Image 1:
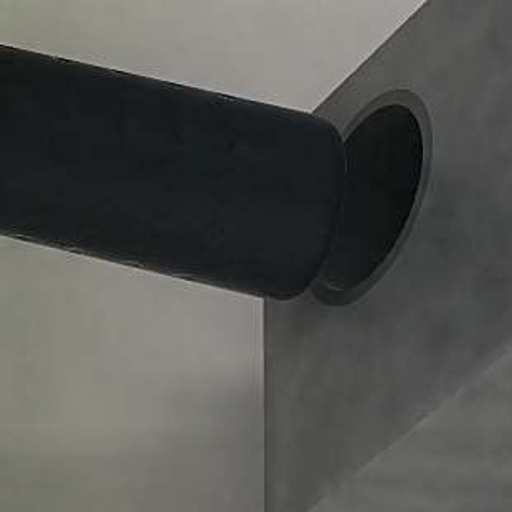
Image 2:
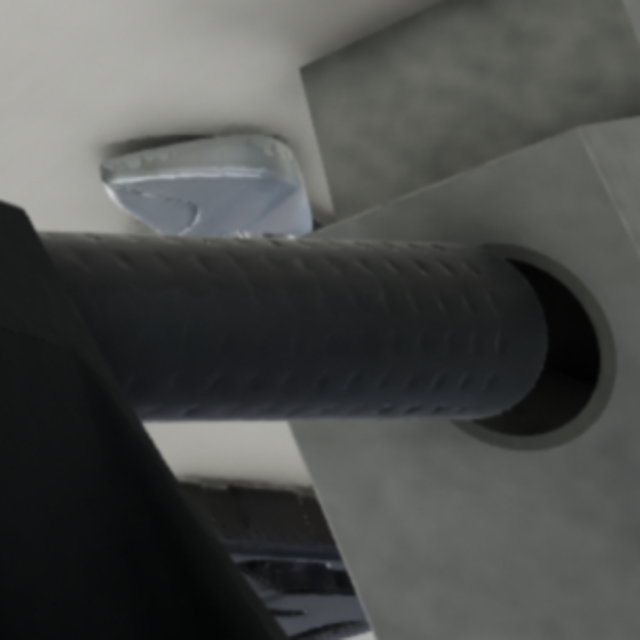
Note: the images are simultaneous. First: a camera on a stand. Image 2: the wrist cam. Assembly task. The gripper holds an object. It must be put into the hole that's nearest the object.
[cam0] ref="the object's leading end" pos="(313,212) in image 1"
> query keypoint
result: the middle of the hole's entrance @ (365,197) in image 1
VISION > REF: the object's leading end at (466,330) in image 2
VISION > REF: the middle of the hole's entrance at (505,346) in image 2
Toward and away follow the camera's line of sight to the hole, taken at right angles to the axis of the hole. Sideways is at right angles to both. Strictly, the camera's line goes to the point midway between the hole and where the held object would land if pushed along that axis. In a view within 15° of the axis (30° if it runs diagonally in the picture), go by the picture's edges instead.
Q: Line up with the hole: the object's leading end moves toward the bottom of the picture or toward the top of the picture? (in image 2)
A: down
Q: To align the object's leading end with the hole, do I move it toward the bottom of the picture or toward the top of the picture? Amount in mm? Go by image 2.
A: 4 mm down
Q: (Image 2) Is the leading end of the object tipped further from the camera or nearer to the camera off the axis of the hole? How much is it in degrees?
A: 0 degrees
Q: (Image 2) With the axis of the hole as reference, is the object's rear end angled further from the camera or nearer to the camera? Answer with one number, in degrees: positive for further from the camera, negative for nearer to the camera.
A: 0
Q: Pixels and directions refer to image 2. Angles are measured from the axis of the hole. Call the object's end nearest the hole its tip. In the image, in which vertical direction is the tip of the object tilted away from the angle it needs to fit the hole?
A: Down
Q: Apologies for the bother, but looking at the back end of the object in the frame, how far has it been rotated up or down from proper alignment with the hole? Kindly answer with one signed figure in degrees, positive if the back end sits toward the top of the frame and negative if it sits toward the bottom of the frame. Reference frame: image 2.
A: +10°
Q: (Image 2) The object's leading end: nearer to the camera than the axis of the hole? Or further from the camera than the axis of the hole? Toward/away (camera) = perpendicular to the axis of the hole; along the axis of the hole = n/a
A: further
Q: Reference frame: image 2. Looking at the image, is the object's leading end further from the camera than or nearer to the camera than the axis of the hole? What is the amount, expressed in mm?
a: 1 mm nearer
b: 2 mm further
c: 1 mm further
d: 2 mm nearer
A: b
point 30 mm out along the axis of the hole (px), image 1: (141,109)
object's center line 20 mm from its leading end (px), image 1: (150,174)
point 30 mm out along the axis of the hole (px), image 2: (417,386)
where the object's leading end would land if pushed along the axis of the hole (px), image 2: (480,324)
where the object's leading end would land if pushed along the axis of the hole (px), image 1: (349,225)
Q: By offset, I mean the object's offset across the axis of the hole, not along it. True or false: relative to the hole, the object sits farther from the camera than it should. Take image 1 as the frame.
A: True
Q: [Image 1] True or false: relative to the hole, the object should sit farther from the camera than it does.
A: False
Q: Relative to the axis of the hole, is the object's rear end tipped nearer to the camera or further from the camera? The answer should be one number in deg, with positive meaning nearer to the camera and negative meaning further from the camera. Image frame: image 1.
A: -6
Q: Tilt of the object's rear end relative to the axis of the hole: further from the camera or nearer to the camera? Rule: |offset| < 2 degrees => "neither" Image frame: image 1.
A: further
